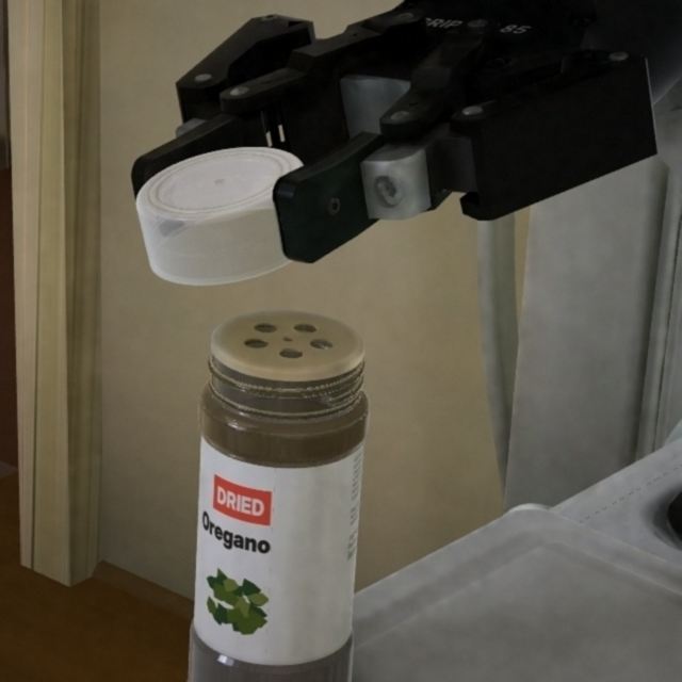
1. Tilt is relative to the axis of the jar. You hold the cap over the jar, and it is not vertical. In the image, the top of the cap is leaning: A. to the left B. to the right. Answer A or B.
A
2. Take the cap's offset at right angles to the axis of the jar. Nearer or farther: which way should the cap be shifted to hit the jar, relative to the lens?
Nearer
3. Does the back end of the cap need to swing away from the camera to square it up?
Yes
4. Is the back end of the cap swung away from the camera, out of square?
No
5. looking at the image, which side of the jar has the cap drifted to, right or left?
left
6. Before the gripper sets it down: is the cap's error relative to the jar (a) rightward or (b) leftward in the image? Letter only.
b
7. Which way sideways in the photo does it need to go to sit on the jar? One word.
right
